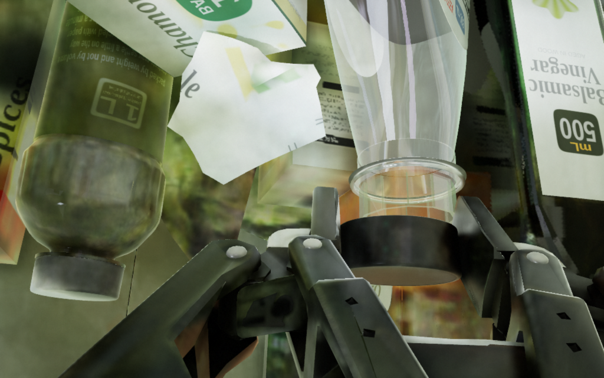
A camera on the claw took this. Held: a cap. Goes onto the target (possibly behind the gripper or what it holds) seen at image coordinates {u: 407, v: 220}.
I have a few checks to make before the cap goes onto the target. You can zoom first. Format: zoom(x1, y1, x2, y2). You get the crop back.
zoom(320, 140, 520, 340)
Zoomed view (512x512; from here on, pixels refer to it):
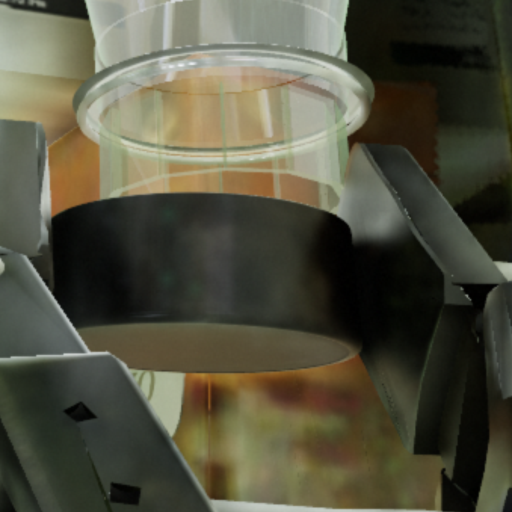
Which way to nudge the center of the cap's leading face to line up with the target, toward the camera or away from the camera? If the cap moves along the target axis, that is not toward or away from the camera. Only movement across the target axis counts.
away
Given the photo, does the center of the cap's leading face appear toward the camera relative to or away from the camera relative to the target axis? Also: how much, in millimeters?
toward, 10.8 mm
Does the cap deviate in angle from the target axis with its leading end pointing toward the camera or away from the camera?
toward
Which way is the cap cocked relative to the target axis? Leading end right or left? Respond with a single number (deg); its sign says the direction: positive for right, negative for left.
1
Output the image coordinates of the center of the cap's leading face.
[193, 230]
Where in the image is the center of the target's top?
[224, 206]
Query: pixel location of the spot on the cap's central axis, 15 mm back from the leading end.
[195, 349]
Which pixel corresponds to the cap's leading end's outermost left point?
[43, 231]
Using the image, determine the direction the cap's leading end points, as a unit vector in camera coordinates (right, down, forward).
[0.04, -0.95, 0.31]
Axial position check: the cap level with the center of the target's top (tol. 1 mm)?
no
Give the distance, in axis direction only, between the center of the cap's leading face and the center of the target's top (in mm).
6.3 mm
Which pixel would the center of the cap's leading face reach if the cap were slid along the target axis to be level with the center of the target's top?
[192, 183]
